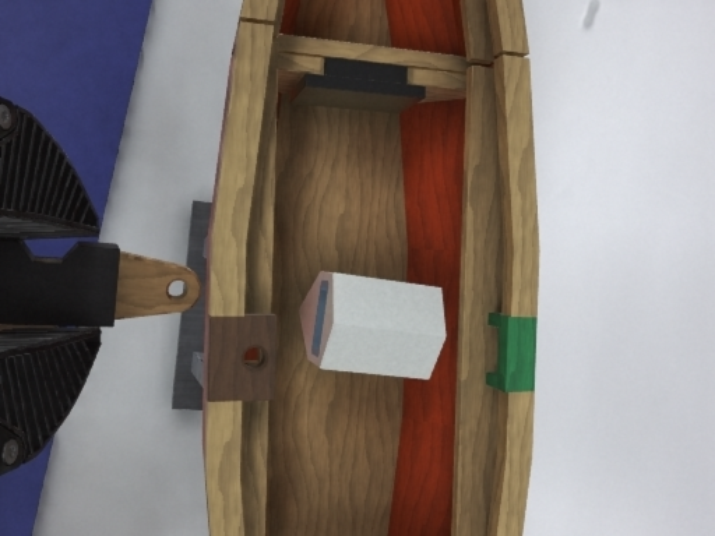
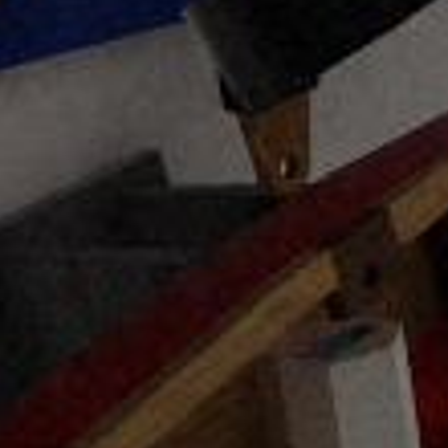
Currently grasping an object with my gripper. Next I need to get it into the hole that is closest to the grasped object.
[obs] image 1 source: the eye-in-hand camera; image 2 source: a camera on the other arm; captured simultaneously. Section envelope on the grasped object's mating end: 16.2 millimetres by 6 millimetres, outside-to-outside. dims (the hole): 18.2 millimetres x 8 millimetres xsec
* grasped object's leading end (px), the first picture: (199, 289)
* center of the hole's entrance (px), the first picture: (319, 317)
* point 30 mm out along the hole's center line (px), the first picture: (218, 305)
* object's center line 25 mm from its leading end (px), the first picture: (110, 284)
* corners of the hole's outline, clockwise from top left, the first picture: (321, 286), (327, 288), (318, 350), (312, 346)
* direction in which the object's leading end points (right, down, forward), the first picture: [0.91, 0.06, 0.40]
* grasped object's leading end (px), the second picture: (287, 193)
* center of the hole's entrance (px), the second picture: (340, 341)
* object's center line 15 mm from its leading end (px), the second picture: (278, 133)
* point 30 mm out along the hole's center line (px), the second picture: (318, 219)
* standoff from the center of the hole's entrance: 34.8 mm
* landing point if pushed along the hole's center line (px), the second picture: (313, 332)
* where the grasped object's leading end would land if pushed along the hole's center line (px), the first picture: (312, 303)
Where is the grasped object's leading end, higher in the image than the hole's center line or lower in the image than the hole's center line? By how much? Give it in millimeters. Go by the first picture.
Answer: 4.0 mm higher
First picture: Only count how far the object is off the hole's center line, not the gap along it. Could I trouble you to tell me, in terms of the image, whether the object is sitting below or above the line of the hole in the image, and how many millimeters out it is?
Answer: Above, 4.0 mm
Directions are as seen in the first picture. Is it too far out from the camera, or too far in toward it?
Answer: Too far out from the camera, 11.4 mm.
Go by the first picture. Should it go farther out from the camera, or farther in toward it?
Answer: Farther in toward the camera, 11.4 mm.
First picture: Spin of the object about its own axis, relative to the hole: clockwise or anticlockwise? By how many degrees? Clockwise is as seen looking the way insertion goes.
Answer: 9° clockwise
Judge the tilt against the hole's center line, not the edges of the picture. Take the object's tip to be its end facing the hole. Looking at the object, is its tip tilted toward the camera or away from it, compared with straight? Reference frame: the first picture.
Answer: away
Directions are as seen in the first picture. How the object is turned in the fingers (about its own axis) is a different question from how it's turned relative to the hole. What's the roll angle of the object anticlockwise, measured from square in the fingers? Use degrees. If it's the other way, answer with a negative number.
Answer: -12
